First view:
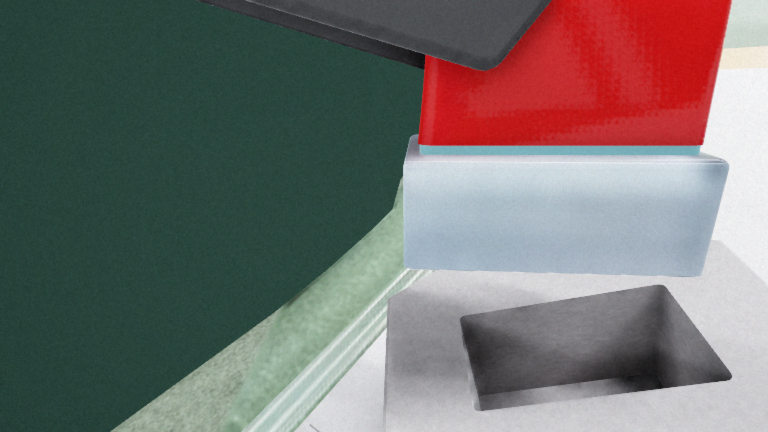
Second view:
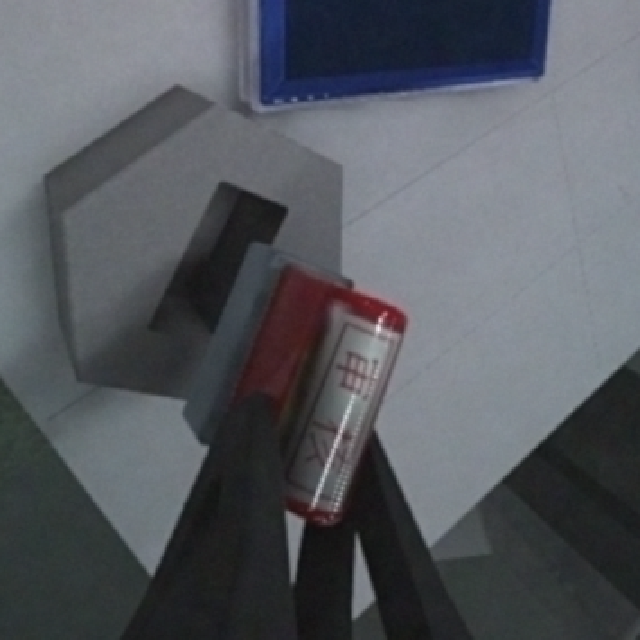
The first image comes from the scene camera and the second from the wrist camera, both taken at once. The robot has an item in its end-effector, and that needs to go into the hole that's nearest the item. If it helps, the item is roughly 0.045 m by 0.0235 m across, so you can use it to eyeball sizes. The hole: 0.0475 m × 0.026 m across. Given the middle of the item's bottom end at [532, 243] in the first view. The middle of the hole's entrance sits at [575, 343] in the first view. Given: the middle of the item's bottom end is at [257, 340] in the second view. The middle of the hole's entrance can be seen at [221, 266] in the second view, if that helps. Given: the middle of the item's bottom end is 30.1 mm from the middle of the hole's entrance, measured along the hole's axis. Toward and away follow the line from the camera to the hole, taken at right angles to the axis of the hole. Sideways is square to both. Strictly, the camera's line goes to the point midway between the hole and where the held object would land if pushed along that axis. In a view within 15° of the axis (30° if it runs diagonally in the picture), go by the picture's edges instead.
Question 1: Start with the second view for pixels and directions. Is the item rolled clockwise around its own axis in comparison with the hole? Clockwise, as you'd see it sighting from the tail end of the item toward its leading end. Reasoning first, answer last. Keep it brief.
Across its leading end, its midline runs from [222, 429] to [290, 256]
Matched to the hole, that would run from [225, 430] to [288, 255]
So it's rolled about 2° clockwise
Answer: Yes
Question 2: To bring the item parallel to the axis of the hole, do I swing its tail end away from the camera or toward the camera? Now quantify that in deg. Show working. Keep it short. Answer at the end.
Leading end at [257, 340]
50 mm back along its center line: [345, 403]
If it were straight, that would be at [368, 475]
The difference has a component of 53.9 px toward the camera
At about 3.62 px/mm, that's 53.9 / 3.62 = 14.9 mm
Its tail end leans asin(14.9 / 50) = 17° that way, so its leading end points away from the camera
Answer: Away, 17°
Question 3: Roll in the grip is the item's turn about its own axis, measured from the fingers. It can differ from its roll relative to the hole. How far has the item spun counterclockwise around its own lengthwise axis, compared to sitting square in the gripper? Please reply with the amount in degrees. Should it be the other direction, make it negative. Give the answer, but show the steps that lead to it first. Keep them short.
Across its leading end, its midline runs from [222, 429] to [290, 256]
Square in the fingers, that would run from [222, 429] to [290, 256]
So it's rolled about 0°
Answer: 0
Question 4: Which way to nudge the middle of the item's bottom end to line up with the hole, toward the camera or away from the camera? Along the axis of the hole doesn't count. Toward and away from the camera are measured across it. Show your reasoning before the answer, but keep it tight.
The second view: leading end at [257, 340], hole at [221, 266]
The first view: leading end at [532, 243], hole at [575, 343]
Let g be the gap along the axis, d the offset away from the second view's camera, and s the offset to the right in the second view
s ≈ -5.4 mm
In the second view it looks 20.3 mm out along the axis: 0.55 g + 0.84 d + 0.02 s = 20.3
In the first view it looks 16.7 mm out along the axis: 0.64 g - 0.75 d - 0.14 s = 16.7
Solving: g = 30.2 mm, d = 4.5 mm
Answer: Toward
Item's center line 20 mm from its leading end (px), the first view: [544, 131]
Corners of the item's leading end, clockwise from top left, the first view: [409, 218], [635, 222], [705, 278], [403, 270]
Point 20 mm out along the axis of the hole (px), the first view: [571, 273]
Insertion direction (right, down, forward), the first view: [0.26, 0.82, 0.51]
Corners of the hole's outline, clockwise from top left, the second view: [220, 179], [290, 207], [221, 347], [145, 329]
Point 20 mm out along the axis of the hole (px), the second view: [248, 296]
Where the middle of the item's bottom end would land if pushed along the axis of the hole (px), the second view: [215, 288]
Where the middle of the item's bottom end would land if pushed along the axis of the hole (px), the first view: [544, 354]
